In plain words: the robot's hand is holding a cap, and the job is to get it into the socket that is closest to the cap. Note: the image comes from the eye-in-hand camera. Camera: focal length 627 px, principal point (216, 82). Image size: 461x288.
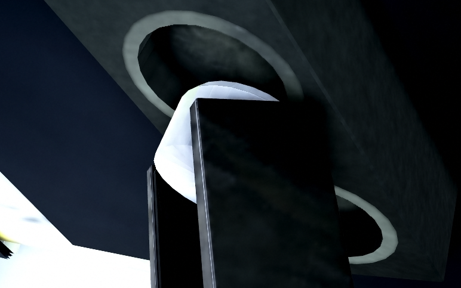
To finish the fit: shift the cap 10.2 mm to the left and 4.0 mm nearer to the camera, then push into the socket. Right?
No. Tilt the cap's tail end 4° nearer to the camera, pivoting on its leading end. Then make that move, and push it straight in.
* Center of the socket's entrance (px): (210, 83)
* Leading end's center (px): (246, 120)
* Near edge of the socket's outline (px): (229, 35)
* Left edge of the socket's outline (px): (138, 50)
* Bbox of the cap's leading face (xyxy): [186, 77, 310, 157]
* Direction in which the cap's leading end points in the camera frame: [0.37, -0.76, 0.53]
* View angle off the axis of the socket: 55°
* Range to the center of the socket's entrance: 13.1 cm
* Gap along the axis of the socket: 2.0 mm
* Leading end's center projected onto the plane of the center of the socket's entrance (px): (249, 113)
